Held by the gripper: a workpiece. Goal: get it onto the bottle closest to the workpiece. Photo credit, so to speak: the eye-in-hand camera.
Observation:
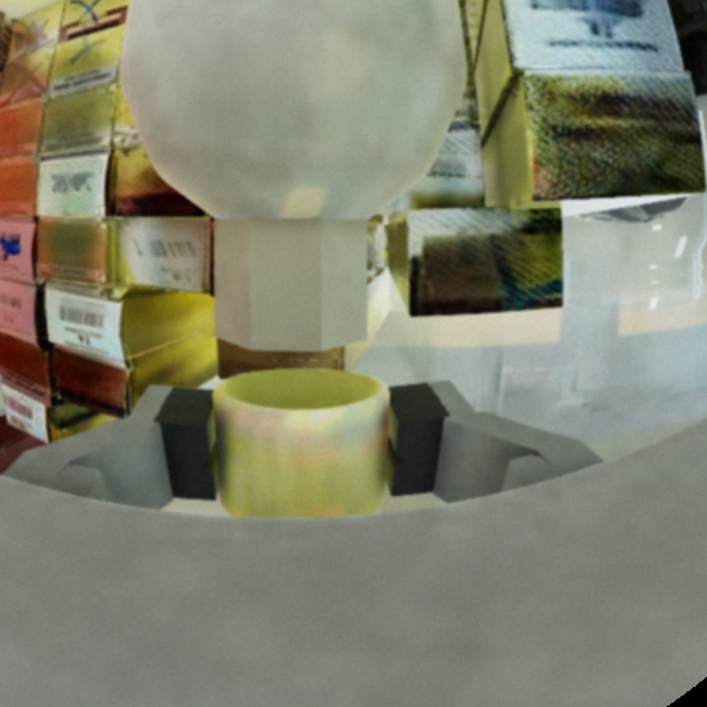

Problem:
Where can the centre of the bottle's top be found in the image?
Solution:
[292, 332]
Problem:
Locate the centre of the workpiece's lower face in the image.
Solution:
[301, 385]
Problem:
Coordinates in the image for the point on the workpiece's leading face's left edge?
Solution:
[213, 383]
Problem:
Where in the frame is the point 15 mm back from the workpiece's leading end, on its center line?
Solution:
[302, 454]
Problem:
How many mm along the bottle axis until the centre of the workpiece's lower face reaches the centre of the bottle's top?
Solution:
11 mm
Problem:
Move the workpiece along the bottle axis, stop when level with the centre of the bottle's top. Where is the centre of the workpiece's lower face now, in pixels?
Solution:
[300, 330]
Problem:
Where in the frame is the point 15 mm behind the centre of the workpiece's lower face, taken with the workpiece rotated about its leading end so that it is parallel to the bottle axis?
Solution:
[301, 452]
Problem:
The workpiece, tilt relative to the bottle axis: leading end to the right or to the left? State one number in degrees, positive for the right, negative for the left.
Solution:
-0.1
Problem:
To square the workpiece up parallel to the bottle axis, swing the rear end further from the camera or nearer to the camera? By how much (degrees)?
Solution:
4.6° further
